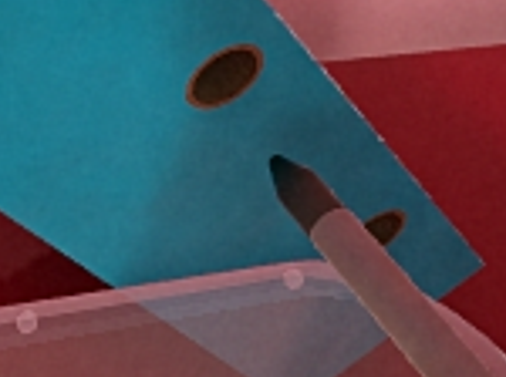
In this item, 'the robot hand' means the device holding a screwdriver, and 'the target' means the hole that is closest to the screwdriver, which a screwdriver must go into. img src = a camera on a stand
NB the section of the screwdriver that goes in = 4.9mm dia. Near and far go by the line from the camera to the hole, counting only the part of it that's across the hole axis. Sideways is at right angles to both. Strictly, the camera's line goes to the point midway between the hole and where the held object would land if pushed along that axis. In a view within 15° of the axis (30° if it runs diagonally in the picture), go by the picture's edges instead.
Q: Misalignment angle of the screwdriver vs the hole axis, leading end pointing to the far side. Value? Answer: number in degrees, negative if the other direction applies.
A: 2

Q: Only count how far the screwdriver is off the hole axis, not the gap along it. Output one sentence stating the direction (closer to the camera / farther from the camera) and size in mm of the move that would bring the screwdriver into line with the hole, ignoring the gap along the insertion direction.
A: Move it 8 mm closer to the camera.

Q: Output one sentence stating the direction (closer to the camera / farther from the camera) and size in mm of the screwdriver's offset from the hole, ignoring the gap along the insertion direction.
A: The screwdriver is 8 mm farther from the camera.

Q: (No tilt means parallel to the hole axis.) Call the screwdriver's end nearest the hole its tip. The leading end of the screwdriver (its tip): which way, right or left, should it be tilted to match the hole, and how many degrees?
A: Right, 4°

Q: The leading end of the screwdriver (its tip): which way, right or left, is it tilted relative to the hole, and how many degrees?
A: Left, 4°

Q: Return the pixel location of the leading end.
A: [273, 158]

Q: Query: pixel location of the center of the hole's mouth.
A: [225, 77]

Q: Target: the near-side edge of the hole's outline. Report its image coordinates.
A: [212, 59]

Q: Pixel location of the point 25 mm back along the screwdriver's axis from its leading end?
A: [443, 359]

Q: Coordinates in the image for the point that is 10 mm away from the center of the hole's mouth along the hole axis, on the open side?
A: [279, 151]

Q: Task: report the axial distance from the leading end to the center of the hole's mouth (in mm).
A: 6 mm

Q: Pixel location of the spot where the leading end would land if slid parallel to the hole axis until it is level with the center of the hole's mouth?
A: [243, 117]

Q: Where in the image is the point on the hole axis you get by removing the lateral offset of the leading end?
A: [255, 118]
